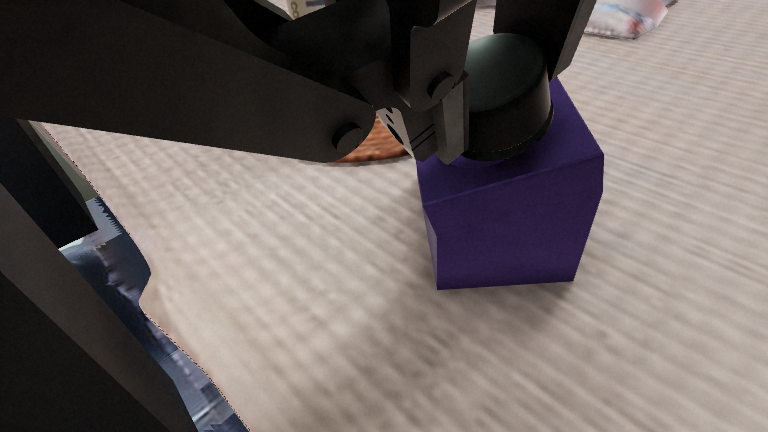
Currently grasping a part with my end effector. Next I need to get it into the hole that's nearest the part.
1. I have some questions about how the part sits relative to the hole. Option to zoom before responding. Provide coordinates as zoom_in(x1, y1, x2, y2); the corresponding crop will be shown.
zoom_in(360, 0, 660, 300)
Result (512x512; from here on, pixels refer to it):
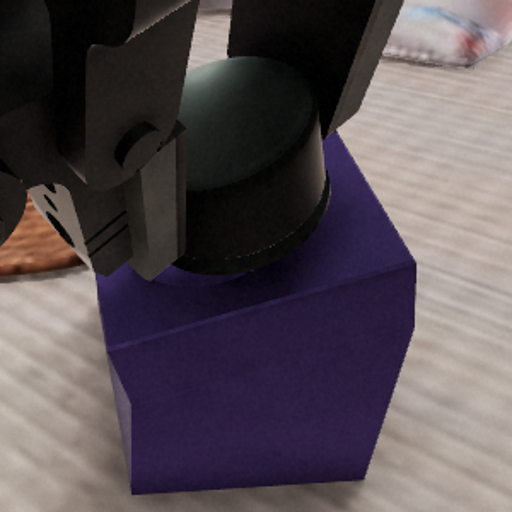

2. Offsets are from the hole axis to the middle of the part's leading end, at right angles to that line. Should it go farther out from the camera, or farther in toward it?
Farther out from the camera, 6.4 mm.

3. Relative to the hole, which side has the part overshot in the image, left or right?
Right

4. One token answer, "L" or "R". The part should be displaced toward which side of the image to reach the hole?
L

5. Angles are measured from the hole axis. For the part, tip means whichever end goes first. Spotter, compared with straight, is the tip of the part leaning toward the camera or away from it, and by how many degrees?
Away from the camera, 5.2°
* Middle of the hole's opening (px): (208,224)
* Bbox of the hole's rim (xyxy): [125, 168, 297, 286]
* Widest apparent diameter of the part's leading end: 190 px
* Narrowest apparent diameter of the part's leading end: 129 px
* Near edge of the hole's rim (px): (220,283)
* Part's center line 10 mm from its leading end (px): (222,158)
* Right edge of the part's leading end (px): (328,175)
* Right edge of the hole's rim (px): (295,201)
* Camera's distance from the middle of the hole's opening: 13.7 cm
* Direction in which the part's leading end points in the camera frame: [0.38, 0.52, 0.76]
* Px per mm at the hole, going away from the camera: 3.7
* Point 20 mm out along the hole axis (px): (185,131)
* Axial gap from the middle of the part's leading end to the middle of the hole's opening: 8.4 mm
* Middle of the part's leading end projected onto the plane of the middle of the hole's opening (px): (241,240)
